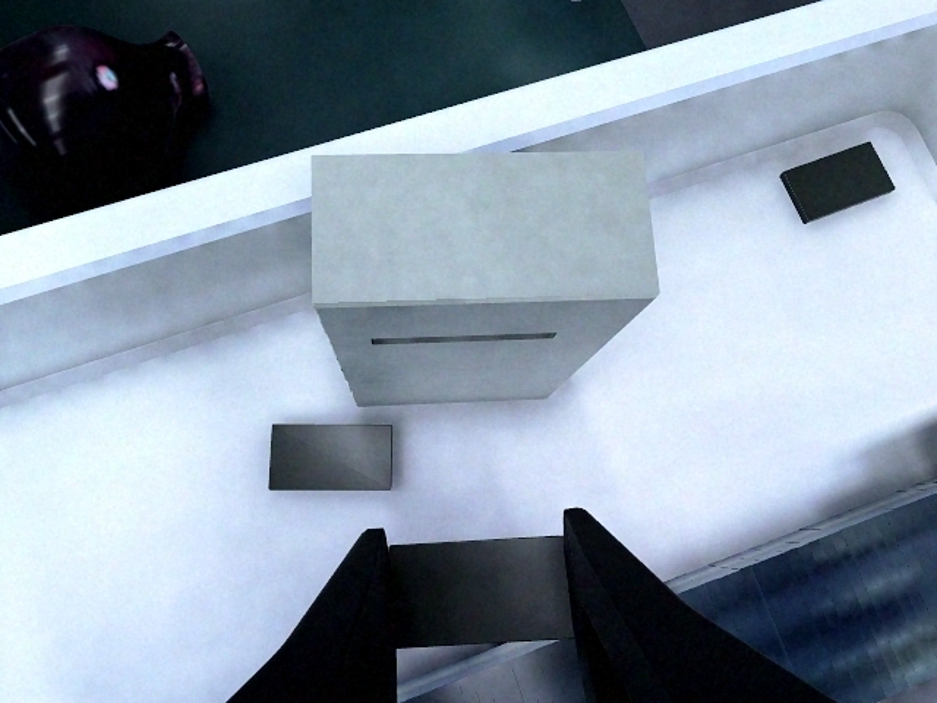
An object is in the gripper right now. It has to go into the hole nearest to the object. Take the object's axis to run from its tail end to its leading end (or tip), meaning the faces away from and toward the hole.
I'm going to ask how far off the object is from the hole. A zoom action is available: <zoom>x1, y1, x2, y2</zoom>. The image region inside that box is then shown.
<zoom>270, 283, 690, 703</zoom>
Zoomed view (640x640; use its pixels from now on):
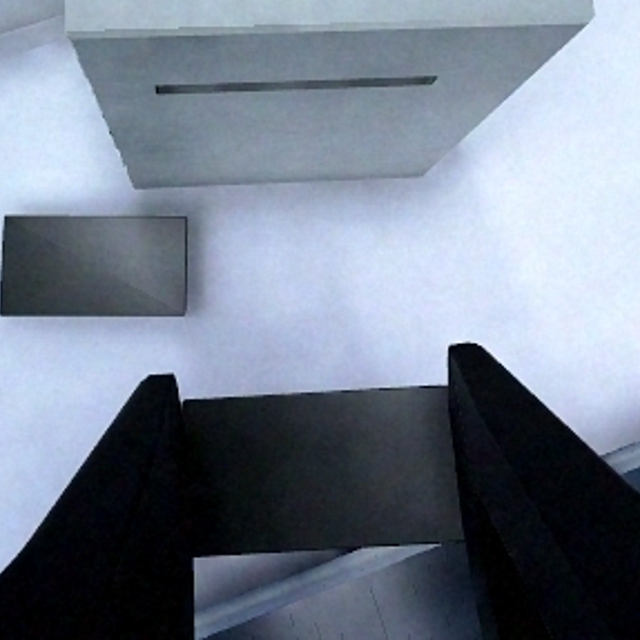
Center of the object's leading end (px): (317, 391)
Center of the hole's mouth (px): (296, 85)
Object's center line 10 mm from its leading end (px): (323, 493)
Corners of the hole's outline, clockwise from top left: (154, 85), (438, 76), (431, 85), (156, 94)
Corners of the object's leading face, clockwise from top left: (180, 399), (183, 399), (451, 384), (454, 384)
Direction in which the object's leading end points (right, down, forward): [-0.06, -0.97, 0.24]
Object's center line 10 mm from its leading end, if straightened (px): (323, 493)
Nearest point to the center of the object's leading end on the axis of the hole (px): (313, 393)
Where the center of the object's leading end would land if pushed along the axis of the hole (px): (301, 98)

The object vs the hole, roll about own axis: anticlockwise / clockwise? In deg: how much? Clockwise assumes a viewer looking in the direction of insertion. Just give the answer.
Anticlockwise, 5°

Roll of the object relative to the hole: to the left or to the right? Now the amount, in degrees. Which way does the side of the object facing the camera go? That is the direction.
Left, 5°

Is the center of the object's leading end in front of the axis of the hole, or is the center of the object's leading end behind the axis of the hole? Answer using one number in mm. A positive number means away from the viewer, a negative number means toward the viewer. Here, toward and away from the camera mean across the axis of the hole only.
6

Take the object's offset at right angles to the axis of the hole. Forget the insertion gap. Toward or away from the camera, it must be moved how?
Toward the camera

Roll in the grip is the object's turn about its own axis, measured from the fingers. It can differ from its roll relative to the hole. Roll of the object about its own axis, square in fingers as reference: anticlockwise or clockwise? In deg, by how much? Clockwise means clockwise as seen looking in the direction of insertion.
Anticlockwise, 1°
